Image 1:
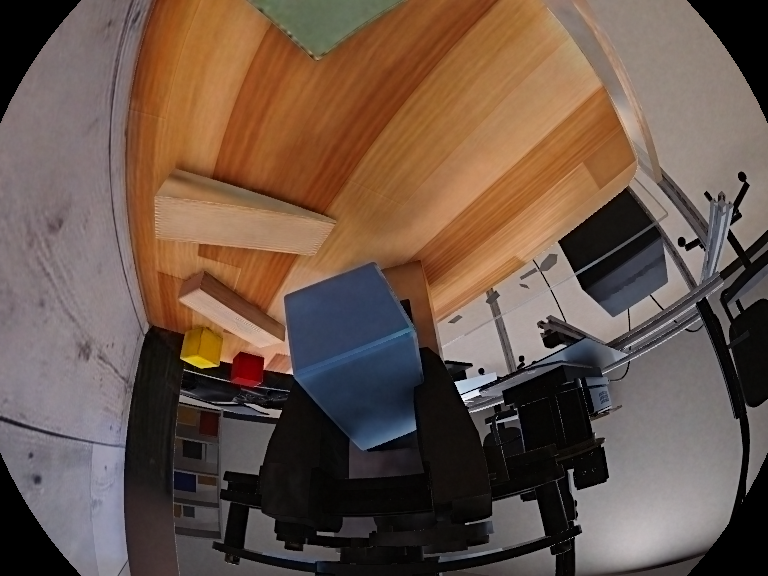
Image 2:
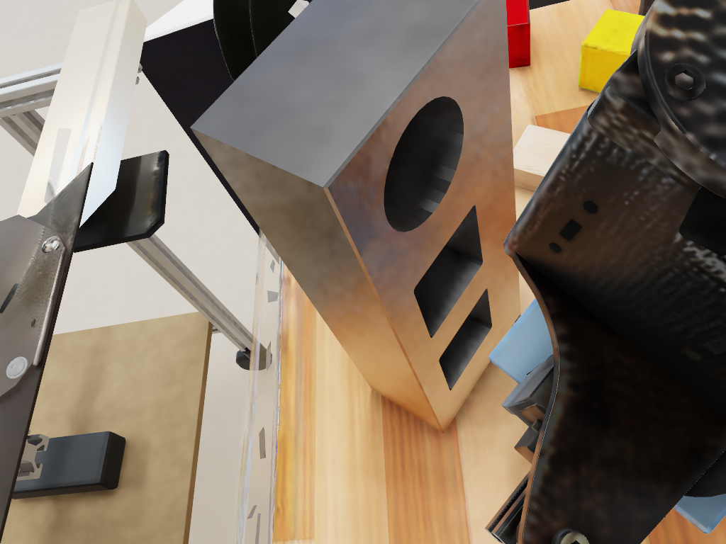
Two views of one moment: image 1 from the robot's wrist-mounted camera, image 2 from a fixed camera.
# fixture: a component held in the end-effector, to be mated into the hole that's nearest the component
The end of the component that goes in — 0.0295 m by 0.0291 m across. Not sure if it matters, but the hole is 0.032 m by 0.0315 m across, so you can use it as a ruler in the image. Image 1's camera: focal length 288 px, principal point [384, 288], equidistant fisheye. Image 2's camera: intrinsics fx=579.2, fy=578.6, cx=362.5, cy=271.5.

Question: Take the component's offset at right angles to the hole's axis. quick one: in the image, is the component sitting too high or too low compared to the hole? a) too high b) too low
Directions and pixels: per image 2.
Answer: b
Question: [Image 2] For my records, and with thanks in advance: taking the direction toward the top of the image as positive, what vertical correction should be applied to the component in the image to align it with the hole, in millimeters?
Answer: +2 mm
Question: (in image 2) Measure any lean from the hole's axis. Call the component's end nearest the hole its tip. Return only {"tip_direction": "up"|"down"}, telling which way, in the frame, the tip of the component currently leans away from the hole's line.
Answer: {"tip_direction": "up"}
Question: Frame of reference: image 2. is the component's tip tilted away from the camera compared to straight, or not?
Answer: no
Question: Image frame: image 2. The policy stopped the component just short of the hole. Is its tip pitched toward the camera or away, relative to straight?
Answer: Its tip is pitched toward the camera.
